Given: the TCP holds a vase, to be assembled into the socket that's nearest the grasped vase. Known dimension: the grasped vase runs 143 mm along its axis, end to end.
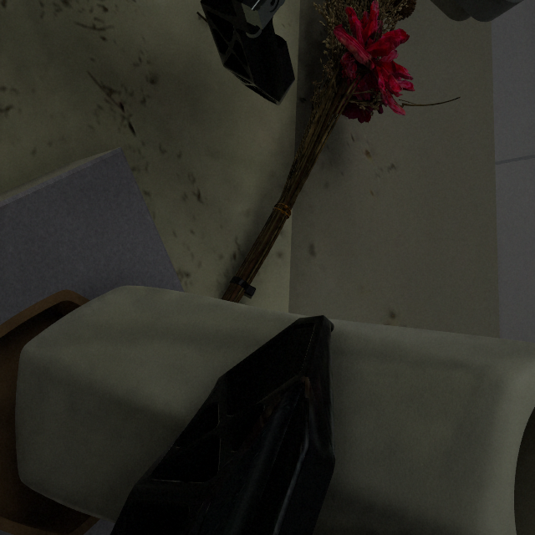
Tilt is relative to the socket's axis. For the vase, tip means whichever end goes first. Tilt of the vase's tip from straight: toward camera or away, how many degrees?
Away, 10.2°

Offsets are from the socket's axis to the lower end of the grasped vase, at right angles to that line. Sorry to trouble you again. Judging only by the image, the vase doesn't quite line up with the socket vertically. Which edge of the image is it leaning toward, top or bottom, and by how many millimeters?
Top, 6.0 mm

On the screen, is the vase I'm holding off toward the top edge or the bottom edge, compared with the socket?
top

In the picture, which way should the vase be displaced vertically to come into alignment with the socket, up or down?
Down

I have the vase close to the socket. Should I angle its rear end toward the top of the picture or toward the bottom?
Top

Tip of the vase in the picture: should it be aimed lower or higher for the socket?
lower

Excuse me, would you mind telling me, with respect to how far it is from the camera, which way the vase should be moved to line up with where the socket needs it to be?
Nearer the camera

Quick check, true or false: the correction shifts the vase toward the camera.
True

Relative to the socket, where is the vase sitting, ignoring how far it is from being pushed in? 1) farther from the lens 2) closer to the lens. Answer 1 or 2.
1
